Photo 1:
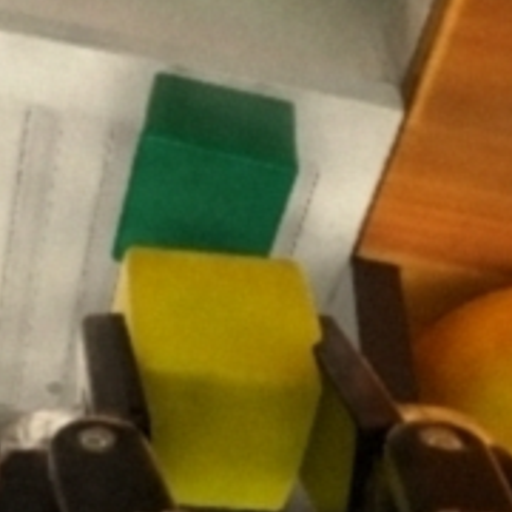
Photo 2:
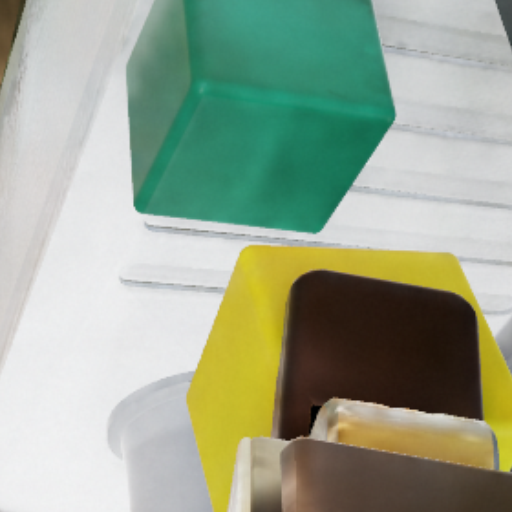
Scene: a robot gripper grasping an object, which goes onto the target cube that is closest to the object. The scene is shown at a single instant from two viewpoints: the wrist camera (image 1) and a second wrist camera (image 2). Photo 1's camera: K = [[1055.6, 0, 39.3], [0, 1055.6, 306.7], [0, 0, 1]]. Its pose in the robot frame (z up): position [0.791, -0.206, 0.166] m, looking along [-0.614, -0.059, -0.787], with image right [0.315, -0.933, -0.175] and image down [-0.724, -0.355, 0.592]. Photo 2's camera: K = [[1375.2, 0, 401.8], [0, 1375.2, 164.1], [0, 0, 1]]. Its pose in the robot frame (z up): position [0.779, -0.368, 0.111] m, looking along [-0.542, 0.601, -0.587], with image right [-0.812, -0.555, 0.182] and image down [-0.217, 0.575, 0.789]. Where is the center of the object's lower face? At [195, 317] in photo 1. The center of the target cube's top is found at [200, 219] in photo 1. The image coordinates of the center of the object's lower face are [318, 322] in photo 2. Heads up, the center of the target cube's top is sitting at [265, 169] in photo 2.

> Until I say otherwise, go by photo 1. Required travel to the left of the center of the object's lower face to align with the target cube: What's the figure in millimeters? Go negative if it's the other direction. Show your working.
Leading end at [195, 317], target cube at [200, 219]
Gap along the axis ≈ 25.5 mm
Pushed straight on, it lands at [203, 236]
Its miss has a component of 3.9 px to the right
Scale that way ≈ 5.36 px/mm
Offset = 3.9 / 5.36 = 0.7 mm
Answer: 0.7

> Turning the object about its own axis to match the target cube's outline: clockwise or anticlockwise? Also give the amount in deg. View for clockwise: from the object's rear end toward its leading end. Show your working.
Across its leading end, its midline runs from [110, 309] to [278, 324]
Matched to the target cube, that would run from [111, 307] to [277, 326]
So it's rolled about 2° anticlockwise
Answer: 2 degrees clockwise

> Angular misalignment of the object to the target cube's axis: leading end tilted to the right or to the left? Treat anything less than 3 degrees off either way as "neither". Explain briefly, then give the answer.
Leading end at [195, 317]
20 mm back along its center line: [209, 402]
If it were straight, that would be at [187, 394]
The difference has a component of 23.2 px to the right
At about 6.49 px/mm, that's 23.2 / 6.49 = 3.6 mm
Its rear end leans asin(3.6 / 20) = 10° that way, so its leading end points to the left
Answer: Left

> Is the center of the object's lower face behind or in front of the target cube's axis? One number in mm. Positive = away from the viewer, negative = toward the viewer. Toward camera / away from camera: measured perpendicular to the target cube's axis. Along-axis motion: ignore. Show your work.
Photo 1: leading end at [195, 317], target cube at [200, 219]
Photo 2: leading end at [318, 322], target cube at [265, 169]
Let g be the gap along the axis, d the offset away from photo 1's camera, and s the offset to the right in photo 1
s ≈ 0.7 mm
In photo 1 it looks 16.6 mm out along the axis: 0.53 g + 0.85 d = 16.6
In photo 2 it looks 20.6 mm out along the axis: 0.8 g + 0.17 d - 0.58 s = 20.6
Solving: g = 25.5 mm, d = 3.6 mm
Answer: 3.6

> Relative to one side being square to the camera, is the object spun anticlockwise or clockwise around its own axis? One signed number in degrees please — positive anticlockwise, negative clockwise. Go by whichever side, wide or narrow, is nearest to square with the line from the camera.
-20
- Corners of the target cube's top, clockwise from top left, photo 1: [141, 133], [302, 171], [255, 298], [108, 263]
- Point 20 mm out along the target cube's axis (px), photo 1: [194, 280]
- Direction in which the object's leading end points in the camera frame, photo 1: [0.00, -0.66, 0.75]
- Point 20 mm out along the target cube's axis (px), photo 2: [283, 290]
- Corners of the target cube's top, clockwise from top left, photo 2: [198, 87], [402, 118], [321, 239], [133, 219]
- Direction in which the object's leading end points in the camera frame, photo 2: [-0.30, -0.67, 0.68]
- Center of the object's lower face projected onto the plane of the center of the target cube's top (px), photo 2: [291, 167]
